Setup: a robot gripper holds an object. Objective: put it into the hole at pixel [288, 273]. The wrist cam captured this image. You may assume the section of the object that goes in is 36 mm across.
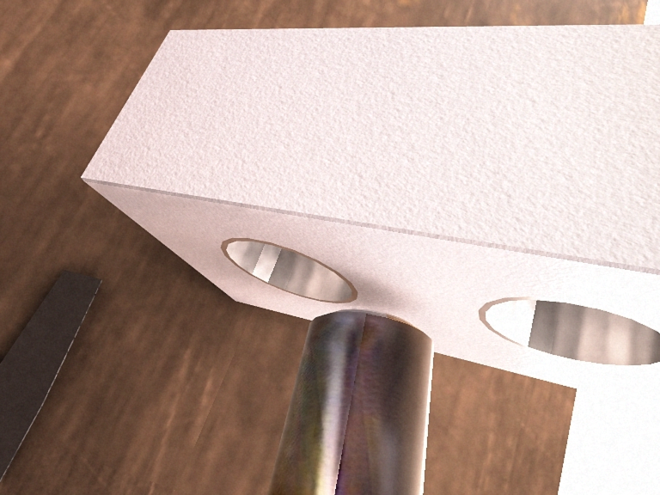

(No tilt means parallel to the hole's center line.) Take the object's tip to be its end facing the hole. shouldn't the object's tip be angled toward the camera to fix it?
yes

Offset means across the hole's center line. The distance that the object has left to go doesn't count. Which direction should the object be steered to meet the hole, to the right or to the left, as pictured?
It should be steered to the left.

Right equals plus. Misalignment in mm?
28.6 mm

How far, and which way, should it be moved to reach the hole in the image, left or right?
28.6 mm left

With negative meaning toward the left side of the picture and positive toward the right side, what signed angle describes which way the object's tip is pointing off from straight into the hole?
-7°

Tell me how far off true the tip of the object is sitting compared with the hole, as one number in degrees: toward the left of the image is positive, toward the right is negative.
7°

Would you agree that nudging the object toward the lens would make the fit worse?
Yes

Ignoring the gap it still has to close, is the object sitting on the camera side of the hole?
Yes
